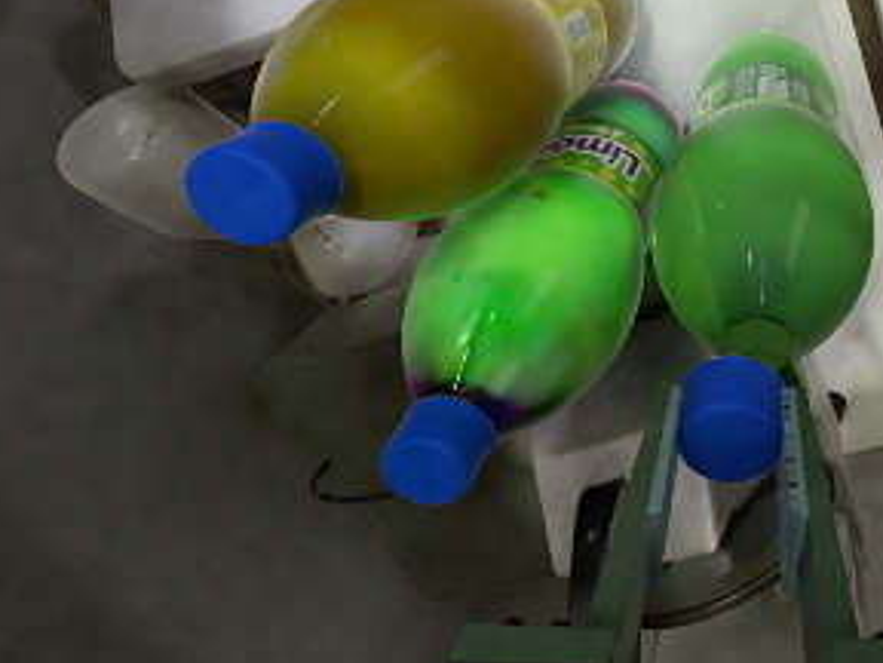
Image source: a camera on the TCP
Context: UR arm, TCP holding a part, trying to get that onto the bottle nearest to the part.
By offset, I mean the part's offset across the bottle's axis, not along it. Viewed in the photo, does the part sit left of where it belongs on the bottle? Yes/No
Yes
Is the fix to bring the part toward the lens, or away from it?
Toward the lens, 2.0 mm.
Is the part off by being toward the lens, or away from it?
Away from the lens, 2.0 mm.
